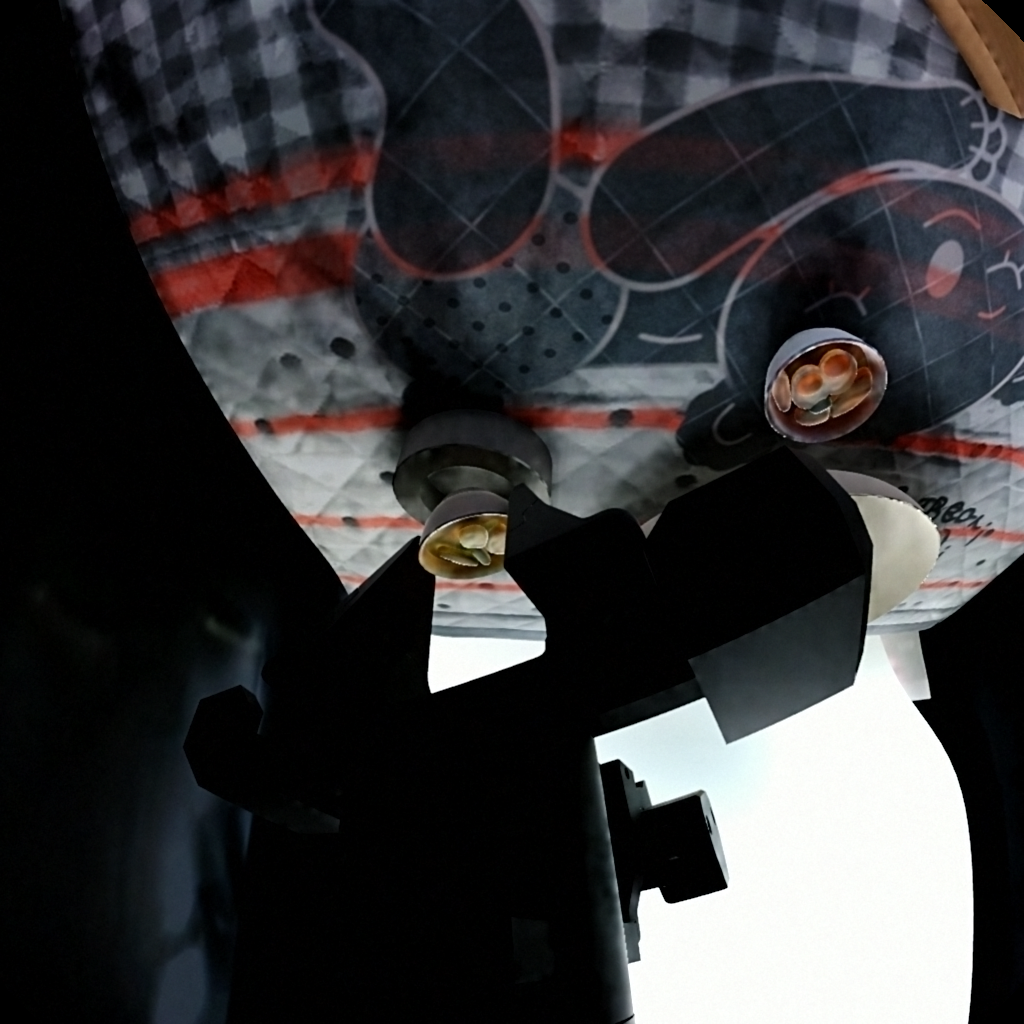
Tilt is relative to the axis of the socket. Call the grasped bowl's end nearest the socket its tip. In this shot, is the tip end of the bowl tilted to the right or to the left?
It's tilted to the left.

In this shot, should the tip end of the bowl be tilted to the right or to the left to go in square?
It should be tilted to the right.

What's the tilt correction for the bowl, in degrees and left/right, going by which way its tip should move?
17.4° right

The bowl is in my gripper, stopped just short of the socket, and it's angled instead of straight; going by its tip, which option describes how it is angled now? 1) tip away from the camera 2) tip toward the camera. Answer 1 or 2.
1

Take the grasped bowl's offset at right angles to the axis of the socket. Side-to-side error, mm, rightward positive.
-1 mm

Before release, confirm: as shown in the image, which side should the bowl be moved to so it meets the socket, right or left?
Right

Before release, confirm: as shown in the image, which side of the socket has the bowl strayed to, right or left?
Left

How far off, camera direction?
2 mm too close to the camera.
